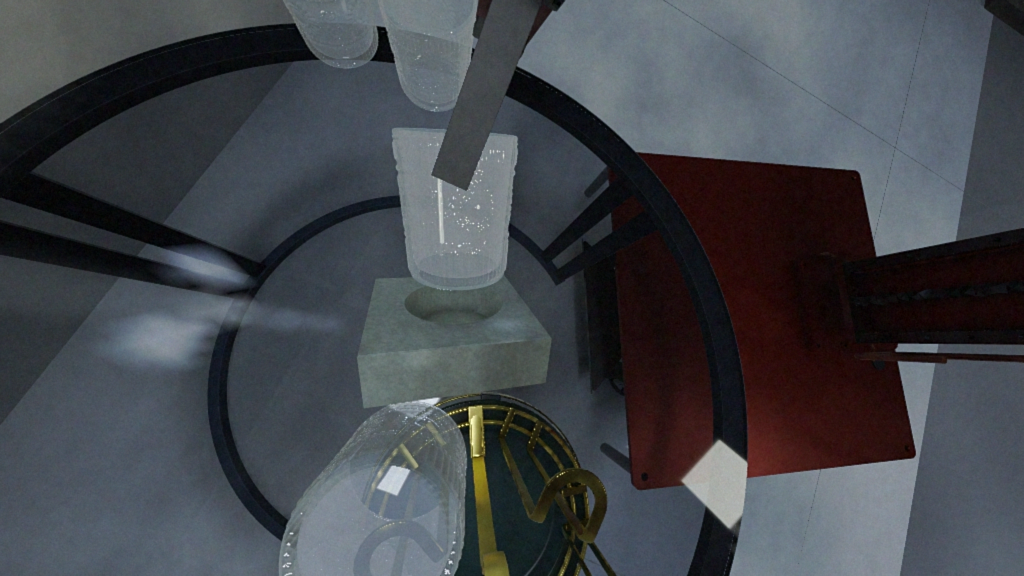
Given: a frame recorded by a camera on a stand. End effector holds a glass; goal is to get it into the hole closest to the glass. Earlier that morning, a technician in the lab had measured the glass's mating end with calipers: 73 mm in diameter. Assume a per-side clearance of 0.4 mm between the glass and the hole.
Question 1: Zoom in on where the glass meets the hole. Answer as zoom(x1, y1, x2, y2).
zoom(340, 210, 540, 410)
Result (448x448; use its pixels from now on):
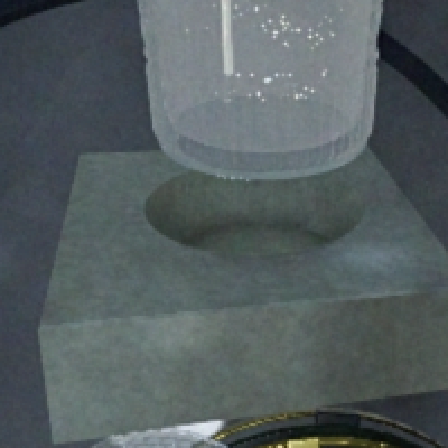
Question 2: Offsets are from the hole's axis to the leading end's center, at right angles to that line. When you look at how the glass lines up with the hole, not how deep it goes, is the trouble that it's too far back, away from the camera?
Yes
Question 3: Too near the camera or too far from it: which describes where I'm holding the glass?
Too far from it.
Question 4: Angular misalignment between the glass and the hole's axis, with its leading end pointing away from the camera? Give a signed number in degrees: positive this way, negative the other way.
0.7
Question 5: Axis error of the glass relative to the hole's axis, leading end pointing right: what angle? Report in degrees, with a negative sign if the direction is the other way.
1.0
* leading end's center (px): (265, 141)
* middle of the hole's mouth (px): (257, 202)
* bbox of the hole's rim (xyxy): [144, 162, 364, 255]
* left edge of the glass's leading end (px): (160, 141)
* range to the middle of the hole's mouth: 25.3 cm
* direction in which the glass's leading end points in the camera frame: [-0.06, 0.92, 0.39]
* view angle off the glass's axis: 69.1°
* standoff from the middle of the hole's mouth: 20.9 mm
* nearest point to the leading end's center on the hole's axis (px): (257, 145)
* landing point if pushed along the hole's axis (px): (264, 197)
